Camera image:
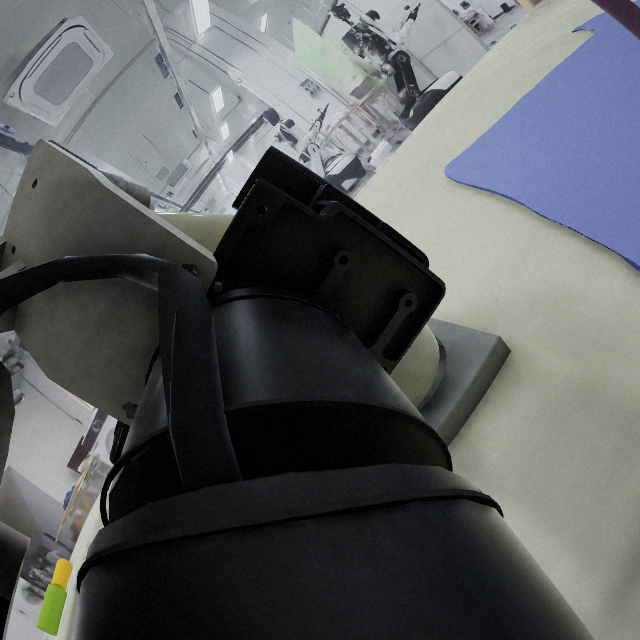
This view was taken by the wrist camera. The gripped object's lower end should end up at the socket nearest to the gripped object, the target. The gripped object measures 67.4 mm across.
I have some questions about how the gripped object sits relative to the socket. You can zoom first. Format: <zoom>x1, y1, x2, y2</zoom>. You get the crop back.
<zoom>340, 300, 520, 480</zoom>
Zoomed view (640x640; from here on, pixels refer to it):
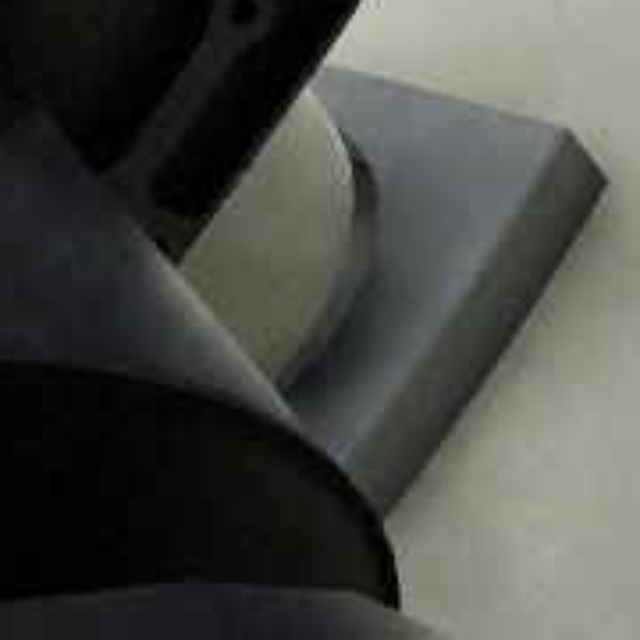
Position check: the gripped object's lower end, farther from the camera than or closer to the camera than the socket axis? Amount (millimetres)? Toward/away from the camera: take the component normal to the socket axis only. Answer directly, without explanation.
13 mm closer
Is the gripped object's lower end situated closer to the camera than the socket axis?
yes
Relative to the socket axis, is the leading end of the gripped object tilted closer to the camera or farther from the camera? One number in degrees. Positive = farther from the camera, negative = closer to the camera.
-5.5
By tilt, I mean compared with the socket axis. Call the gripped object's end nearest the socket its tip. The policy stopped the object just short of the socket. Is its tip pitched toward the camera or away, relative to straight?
Its tip is pitched toward the camera.
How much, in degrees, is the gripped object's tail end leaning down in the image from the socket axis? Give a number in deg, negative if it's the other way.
8.8
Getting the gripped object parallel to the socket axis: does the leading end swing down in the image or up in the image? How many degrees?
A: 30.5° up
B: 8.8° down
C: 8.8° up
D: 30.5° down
B
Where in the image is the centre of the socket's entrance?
[227, 272]
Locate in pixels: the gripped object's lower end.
[233, 266]
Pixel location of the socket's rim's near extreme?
[324, 348]
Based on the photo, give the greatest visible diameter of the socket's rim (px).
364
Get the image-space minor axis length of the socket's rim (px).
218
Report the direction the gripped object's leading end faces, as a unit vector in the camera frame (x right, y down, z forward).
[0.86, 0.46, 0.23]
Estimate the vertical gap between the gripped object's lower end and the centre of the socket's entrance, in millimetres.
10
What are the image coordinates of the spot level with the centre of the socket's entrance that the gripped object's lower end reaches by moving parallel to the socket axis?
[266, 292]
